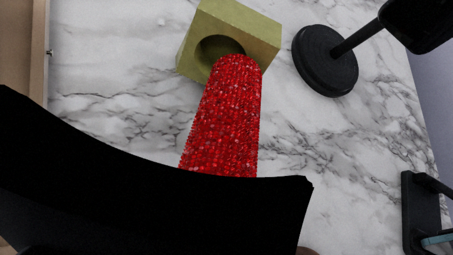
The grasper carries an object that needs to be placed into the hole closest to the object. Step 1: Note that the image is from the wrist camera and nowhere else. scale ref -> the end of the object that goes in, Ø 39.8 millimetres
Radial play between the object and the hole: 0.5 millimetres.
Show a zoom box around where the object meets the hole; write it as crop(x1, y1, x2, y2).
crop(130, 0, 360, 230)
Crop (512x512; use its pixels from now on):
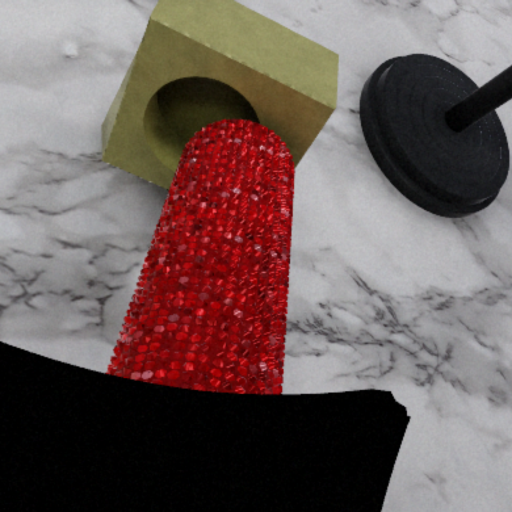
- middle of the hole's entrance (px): (201, 132)
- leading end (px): (238, 167)
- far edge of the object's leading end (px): (224, 210)
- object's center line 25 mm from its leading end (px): (229, 209)
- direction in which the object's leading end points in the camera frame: [0.13, -0.67, 0.73]
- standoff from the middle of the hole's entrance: 3.8 mm
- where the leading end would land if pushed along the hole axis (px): (239, 160)
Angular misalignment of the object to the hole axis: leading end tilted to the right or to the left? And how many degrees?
left, 1 deg
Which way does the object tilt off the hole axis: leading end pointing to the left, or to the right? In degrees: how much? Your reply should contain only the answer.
left, 1 deg
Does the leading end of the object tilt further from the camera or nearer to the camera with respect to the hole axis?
further
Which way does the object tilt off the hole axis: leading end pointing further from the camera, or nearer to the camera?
further
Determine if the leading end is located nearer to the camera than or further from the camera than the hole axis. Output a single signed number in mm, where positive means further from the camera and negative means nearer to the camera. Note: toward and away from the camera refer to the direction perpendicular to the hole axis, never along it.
6.8
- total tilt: 5 deg
